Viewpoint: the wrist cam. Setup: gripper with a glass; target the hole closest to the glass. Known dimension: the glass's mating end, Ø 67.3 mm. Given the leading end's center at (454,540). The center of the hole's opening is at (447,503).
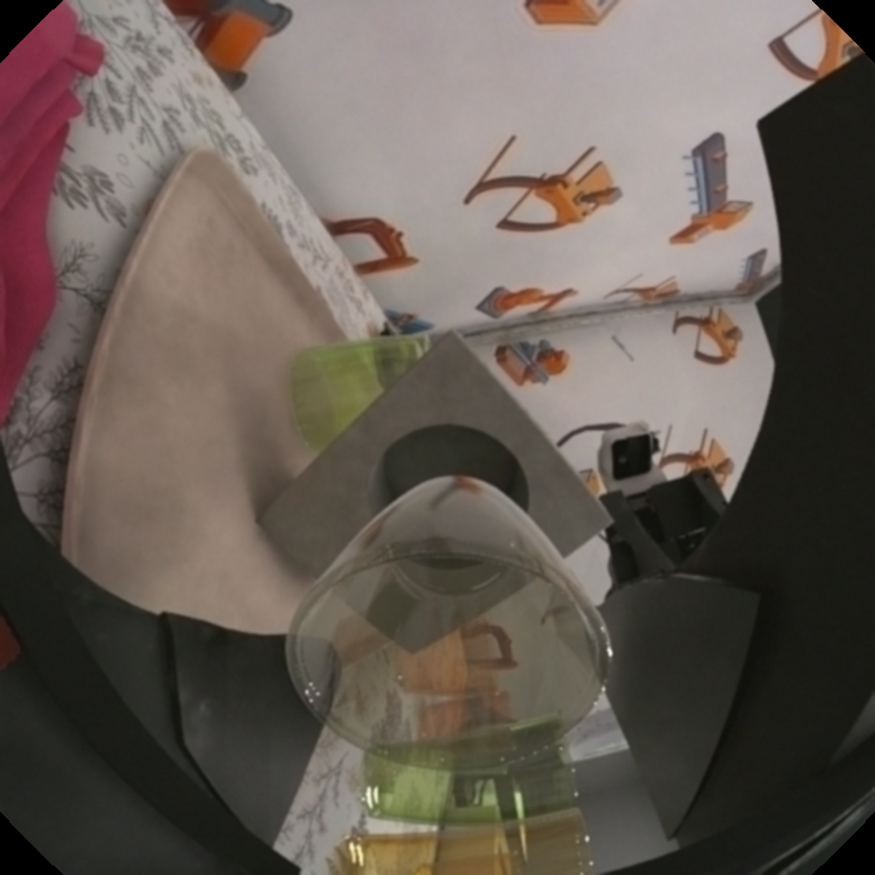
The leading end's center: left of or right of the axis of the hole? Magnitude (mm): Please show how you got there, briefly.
Leading end at (454,540), hole at (447,503)
Gap along the axis ≈ 19.2 mm
Pushed straight in, it lands at (455,517)
Its miss has a component of 8.5 px right
Scale that way ≈ 2.3 px/mm
Offset = 8.5 / 2.3 = 3.7 mm
Answer: 3.7 mm right
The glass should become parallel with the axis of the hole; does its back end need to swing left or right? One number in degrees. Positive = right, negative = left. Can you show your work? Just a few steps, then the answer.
Leading end at (454,540)
50 mm back along its center line: (451,617)
If it were straight, that would be at (452,629)
The difference has a component of 1.3 px left
At about 3.52 px/mm, that's 1.3 / 3.52 = 0.4 mm
Its back end leans asin(0.4 / 50) = 0° that way
Answer: 0
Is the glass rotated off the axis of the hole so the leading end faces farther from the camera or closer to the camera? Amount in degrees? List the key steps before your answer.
Leading end at (454,540)
50 mm back along its center line: (451,617)
If it were straight, that would be at (452,629)
The difference has a component of 11.9 px closer to the camera
At about 2.45 px/mm, that's 11.9 / 2.45 = 4.9 mm
Its back end leans asin(4.9 / 50) = 6° that way, so its leading end points farther from the camera
Answer: 6° farther
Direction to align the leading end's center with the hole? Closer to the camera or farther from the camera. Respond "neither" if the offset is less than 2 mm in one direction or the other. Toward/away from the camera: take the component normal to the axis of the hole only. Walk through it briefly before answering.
Leading end at (454,540), hole at (447,503)
Gap along the axis ≈ 19.2 mm
Pushed straight in, it lands at (455,517)
Its miss has a component of 13.9 px farther from the camera
Scale that way ≈ 2.03 px/mm
Offset = 13.9 / 2.03 = 6.8 mm
Answer: closer
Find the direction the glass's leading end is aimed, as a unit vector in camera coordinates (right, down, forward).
[0.06, -0.20, 0.98]
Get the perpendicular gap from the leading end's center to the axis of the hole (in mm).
7.8
